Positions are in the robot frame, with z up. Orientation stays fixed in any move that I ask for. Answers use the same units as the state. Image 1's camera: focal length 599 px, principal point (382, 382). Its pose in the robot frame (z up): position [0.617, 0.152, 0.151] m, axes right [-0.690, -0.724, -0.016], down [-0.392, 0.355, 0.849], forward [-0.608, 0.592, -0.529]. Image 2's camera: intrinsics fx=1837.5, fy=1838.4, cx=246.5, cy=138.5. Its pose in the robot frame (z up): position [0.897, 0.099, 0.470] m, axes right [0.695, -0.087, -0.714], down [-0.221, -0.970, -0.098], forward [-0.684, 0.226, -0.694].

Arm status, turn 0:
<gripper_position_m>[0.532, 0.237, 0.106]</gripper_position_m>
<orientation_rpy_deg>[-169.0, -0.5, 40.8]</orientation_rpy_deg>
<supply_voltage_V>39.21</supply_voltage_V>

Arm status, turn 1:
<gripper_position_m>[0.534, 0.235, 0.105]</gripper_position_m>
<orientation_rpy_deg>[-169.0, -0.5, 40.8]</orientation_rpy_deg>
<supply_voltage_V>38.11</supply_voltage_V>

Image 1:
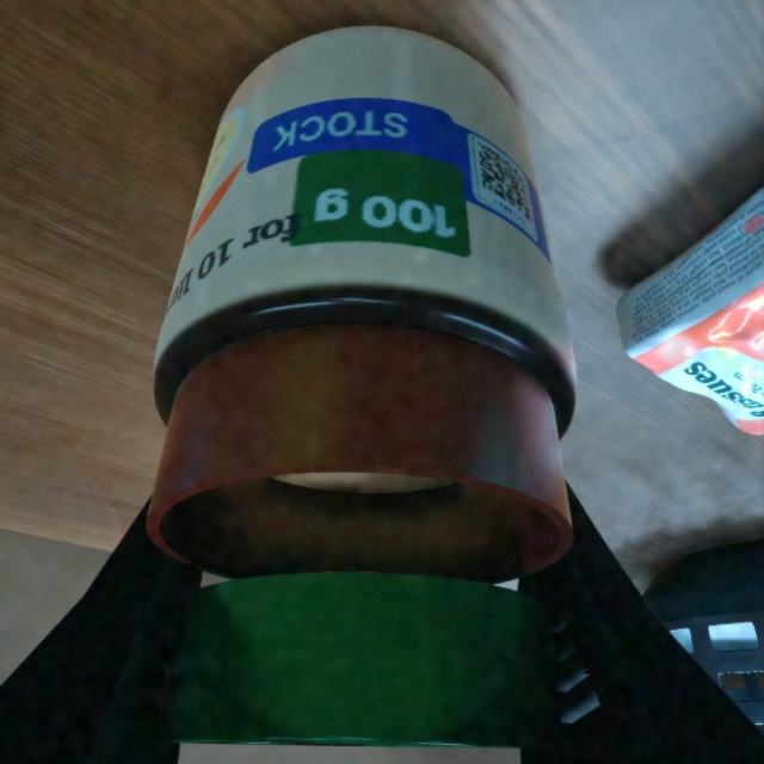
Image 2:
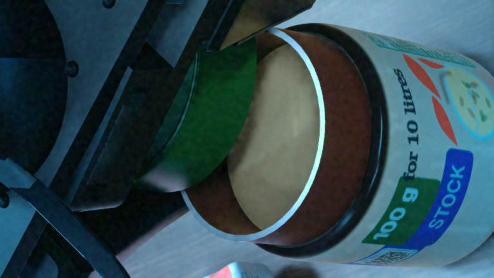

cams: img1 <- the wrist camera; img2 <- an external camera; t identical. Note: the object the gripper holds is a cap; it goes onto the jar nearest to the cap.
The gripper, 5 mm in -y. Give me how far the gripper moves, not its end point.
[0.000, -0.005, 0.000]
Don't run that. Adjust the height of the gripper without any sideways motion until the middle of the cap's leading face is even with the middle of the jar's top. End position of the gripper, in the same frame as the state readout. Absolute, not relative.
[0.534, 0.235, 0.102]
